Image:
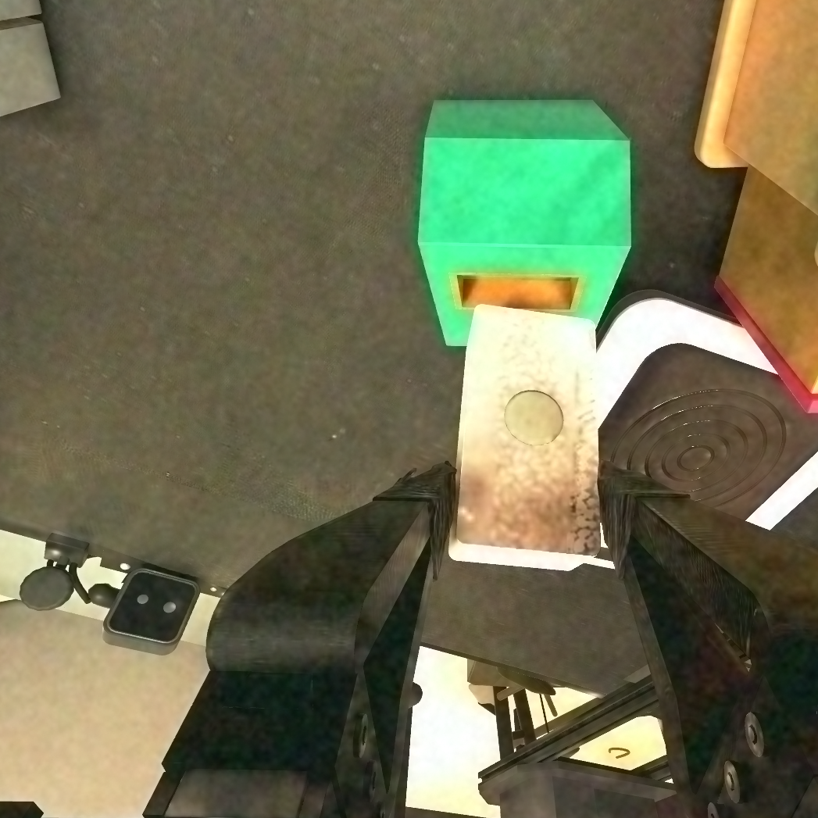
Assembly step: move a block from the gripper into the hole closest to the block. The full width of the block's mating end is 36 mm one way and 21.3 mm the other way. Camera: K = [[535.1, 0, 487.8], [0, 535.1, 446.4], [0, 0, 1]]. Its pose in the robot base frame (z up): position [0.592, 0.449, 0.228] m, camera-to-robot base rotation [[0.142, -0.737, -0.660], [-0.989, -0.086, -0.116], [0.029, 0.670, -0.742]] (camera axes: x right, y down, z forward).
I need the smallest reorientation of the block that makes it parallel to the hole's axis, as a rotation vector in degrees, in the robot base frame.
[3, -12, 2]
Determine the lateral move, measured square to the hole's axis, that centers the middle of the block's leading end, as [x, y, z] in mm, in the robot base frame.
[-3.0, 3.4, -2.2]
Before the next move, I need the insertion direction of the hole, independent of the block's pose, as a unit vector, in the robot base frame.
[0.61, 0.03, -0.79]
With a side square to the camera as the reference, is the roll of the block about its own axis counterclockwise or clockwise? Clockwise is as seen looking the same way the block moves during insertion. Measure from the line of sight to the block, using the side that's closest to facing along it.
clockwise
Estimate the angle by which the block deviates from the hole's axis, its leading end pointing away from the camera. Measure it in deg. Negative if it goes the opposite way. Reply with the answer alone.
+12
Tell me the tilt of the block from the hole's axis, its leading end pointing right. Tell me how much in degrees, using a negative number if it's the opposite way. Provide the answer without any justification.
+1
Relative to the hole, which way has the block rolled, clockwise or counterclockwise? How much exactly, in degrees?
clockwise, 10 degrees
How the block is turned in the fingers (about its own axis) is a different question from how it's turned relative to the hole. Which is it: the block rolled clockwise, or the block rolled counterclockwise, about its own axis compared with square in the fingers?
clockwise
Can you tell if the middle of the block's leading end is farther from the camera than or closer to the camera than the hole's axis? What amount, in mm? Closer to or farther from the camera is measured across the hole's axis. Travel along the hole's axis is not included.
closer, 3.0 mm
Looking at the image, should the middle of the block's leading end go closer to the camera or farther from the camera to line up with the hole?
farther
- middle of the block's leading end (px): [528, 332]
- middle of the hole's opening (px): [516, 293]
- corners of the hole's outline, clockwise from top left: [456, 274], [579, 277], [569, 309], [462, 307]
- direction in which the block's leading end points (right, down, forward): [0.06, -0.92, 0.39]
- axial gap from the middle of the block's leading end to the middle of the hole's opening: 14.4 mm
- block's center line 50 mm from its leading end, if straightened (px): [524, 492]
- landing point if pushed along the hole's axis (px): [529, 289]
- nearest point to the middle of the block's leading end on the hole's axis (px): [515, 335]
